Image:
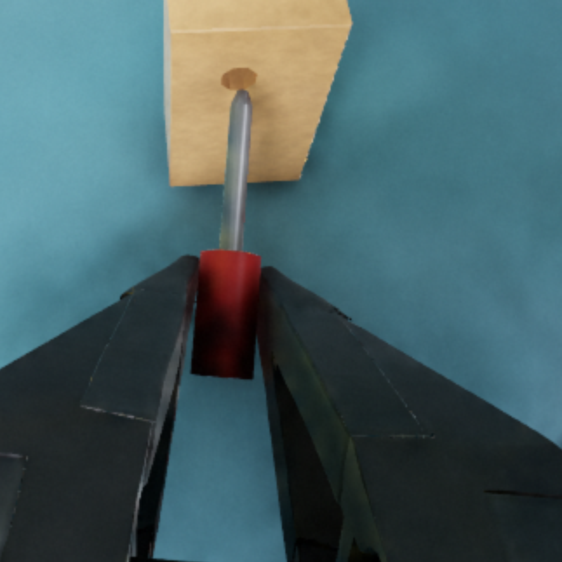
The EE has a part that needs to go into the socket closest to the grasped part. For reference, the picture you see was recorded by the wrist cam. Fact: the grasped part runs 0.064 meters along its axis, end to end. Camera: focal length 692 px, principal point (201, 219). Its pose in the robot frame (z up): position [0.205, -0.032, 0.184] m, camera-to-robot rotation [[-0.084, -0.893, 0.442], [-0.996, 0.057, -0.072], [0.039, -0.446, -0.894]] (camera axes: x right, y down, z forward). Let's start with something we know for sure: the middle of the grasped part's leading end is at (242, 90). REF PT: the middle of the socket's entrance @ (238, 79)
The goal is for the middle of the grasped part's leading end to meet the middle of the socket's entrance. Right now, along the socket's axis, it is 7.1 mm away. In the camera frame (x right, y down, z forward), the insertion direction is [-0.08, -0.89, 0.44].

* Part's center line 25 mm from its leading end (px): (234, 196)
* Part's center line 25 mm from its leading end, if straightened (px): (255, 186)
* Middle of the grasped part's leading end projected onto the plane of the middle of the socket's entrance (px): (239, 66)
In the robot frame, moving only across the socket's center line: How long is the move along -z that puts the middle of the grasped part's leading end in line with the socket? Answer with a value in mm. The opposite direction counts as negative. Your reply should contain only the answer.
+5
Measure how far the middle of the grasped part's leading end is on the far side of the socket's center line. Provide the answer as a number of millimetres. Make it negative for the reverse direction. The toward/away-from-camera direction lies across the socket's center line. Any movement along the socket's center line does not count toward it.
-5
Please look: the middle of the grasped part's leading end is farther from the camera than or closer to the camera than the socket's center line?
Closer
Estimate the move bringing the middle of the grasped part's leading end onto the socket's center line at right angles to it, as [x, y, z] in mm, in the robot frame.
[0.0, -0.4, -4.8]
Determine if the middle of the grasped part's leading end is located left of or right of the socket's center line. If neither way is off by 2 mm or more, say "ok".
ok
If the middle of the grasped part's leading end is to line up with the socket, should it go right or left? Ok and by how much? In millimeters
0 mm
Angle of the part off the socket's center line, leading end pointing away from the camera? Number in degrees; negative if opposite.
-13
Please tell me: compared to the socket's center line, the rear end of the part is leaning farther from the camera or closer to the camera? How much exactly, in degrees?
13 degrees farther
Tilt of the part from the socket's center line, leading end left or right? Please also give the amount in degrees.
11 degrees right
